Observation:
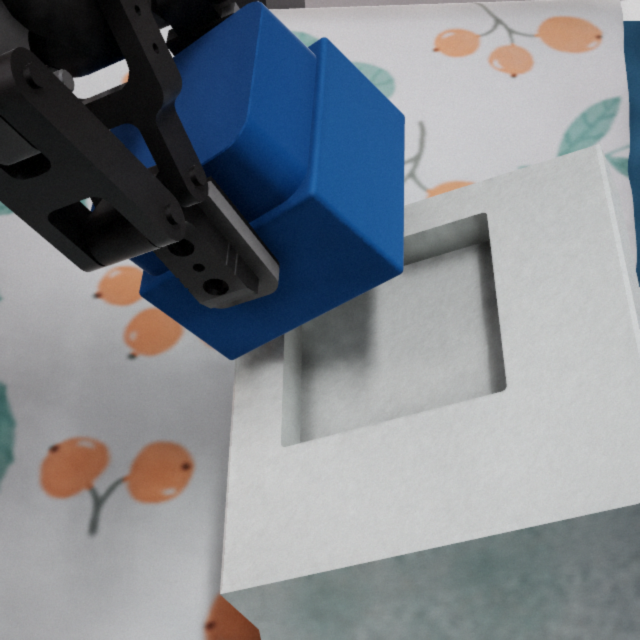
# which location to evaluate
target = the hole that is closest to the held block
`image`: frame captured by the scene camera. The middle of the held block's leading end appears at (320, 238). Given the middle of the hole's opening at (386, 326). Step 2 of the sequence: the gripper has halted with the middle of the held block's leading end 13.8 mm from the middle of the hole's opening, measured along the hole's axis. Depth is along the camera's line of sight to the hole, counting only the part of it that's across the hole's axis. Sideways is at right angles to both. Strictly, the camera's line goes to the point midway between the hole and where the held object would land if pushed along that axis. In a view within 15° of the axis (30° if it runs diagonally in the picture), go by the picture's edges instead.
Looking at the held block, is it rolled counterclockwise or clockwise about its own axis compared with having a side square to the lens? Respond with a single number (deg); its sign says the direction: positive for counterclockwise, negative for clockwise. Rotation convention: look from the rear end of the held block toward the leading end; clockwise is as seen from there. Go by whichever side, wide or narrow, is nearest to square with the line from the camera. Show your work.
Across its leading end, its midline runs from (241, 281) to (406, 189)
Square to the camera, that would run from (250, 320) to (390, 154)
So it's rolled about 36° clockwise
Answer: -36
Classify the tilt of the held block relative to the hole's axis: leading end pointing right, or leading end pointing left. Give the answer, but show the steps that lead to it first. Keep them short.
Leading end at (320, 238)
50 mm back along its center line: (198, 134)
If it were straight, that would be at (240, 117)
The difference has a component of 45.0 px left
At about 3.78 px/mm, that's 45.0 / 3.78 = 11.9 mm
Its rear end leans asin(11.9 / 50) = 14° that way, so its leading end points right
Answer: Right
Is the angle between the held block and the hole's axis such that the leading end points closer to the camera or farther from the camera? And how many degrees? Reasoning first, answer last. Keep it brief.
If it were straight, the held block would be seen about 49° from end-on
It's seen about 58° from end-on
Its rear end leans 58 - 49 = 9° farther from the camera, so its leading end points closer to the camera
Answer: Closer, 9°
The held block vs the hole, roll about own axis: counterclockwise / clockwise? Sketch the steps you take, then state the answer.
Across its leading end, its midline runs from (241, 281) to (406, 189)
Matched to the hole, that would run from (241, 284) to (406, 186)
So it's rolled about 2° clockwise
Answer: Clockwise
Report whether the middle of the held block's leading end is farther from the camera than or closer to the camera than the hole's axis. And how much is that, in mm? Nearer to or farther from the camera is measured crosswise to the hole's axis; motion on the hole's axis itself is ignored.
Farther, 31.1 mm
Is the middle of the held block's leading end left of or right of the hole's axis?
Left
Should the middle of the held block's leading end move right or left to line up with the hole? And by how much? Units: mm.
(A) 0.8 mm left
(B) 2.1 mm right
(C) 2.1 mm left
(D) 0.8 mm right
B
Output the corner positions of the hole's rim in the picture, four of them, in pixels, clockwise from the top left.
(286, 272), (486, 211), (507, 390), (280, 448)
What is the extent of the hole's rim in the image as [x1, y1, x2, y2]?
[280, 211, 507, 448]
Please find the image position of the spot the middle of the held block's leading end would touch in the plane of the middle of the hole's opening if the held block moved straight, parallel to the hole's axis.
(339, 267)
